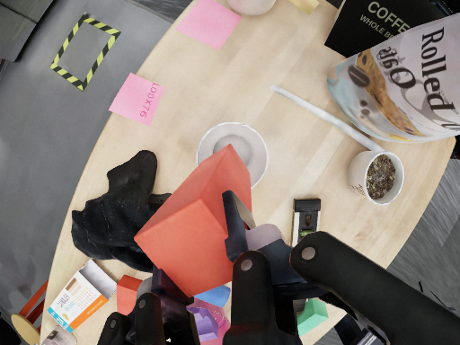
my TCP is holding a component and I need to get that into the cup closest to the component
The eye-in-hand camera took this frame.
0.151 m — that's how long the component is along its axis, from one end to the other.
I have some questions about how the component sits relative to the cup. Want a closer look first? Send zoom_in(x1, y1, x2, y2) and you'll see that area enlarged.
zoom_in(150, 90, 280, 220)
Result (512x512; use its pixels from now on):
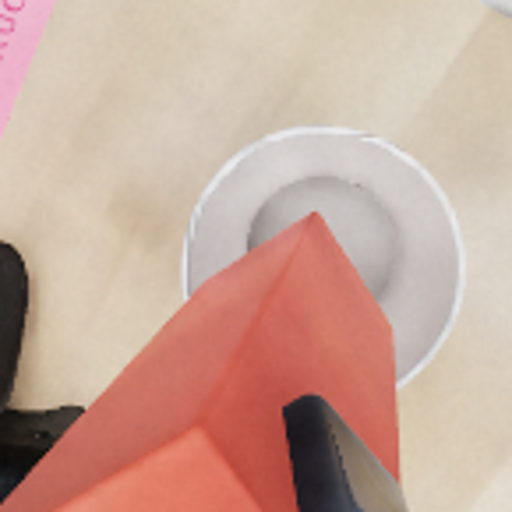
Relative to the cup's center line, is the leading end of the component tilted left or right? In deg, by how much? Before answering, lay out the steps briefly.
Leading end at [298, 305]
50 mm back along its center line: [276, 361]
If it were straight, that would be at [293, 334]
The difference has a component of 16.8 px left
At about 4.95 px/mm, that's 16.8 / 4.95 = 3.4 mm
Its back end leans asin(3.4 / 50) = 4° that way, so its leading end points right
Answer: Right, 4°
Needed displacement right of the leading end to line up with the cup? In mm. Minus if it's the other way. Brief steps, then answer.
Leading end at [298, 305], cup at [322, 270]
Gap along the axis ≈ 15.4 mm
Pushed straight in, it lands at [299, 298]
Its miss has a component of 22.3 px left
Scale that way ≈ 3.66 px/mm
Offset = 22.3 / 3.66 = 6.1 mm
Answer: 6.1
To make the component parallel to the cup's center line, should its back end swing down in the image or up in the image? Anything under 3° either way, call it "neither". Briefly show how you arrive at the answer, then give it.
Leading end at [298, 305]
50 mm back along its center line: [276, 361]
If it were straight, that would be at [293, 334]
The difference has a component of 28.0 px down in the image
At about 4.88 px/mm, that's 28.0 / 4.88 = 5.7 mm
Its back end leans asin(5.7 / 50) = 7° that way, so its leading end points up in the image
Answer: Up
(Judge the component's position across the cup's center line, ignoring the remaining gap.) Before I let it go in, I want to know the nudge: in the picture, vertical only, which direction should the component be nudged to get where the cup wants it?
Up
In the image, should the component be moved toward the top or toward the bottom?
Top
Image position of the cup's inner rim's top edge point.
[322, 132]
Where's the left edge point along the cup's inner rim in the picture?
[185, 270]
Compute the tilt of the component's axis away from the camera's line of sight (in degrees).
14°
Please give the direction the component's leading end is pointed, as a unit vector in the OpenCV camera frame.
[0.07, -0.25, 0.97]
